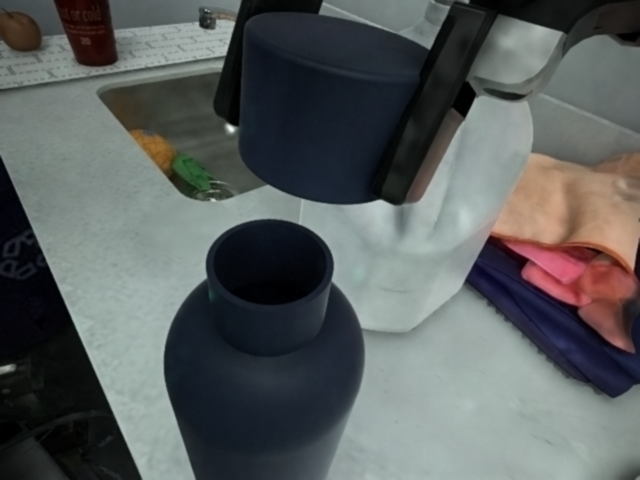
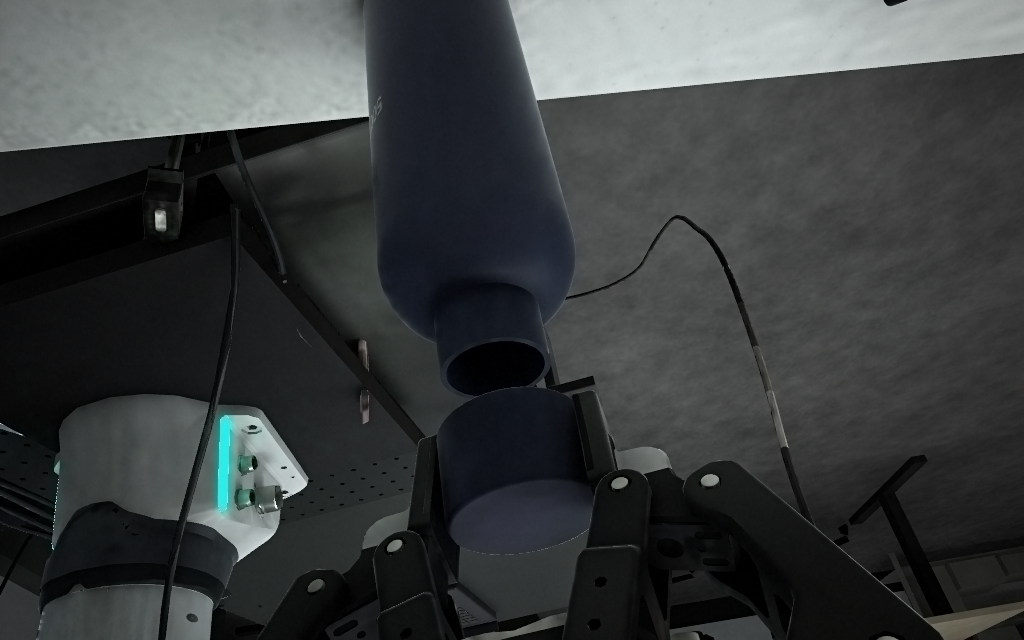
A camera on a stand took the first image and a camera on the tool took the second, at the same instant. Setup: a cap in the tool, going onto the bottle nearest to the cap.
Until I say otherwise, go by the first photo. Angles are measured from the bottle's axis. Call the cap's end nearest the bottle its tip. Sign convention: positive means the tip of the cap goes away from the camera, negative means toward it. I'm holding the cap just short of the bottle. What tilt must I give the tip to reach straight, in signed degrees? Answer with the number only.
3
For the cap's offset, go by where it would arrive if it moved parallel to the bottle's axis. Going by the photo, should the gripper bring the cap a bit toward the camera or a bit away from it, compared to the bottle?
A bit toward the camera, 9.1 mm.
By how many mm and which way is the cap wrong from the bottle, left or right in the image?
11.4 mm right
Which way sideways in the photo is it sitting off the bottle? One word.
right
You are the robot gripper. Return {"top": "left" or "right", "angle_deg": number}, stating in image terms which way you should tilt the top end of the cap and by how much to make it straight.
{"top": "left", "angle_deg": 4}
